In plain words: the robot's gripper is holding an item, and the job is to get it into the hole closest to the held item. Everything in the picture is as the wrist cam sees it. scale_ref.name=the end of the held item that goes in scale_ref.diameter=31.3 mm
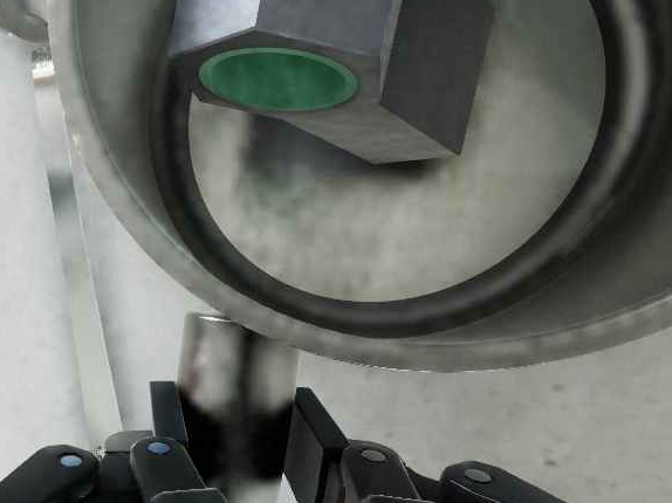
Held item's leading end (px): (244, 315)
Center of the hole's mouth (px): (275, 83)
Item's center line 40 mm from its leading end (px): (224, 461)
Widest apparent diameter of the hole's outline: 139 px
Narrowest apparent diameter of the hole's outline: 54 px
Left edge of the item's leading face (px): (185, 309)
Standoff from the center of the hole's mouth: 61.0 mm
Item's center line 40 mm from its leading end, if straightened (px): (215, 462)
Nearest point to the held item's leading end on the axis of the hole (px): (230, 313)
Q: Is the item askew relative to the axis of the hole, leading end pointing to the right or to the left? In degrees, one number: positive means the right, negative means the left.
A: -3
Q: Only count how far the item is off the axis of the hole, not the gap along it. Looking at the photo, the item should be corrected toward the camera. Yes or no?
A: No
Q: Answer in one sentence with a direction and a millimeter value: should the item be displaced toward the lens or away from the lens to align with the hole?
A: It should be displaced 7.5 mm away from the lens.
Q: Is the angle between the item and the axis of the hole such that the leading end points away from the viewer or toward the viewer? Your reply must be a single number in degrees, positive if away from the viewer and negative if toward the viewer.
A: -4
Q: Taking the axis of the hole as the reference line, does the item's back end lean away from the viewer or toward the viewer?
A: Away
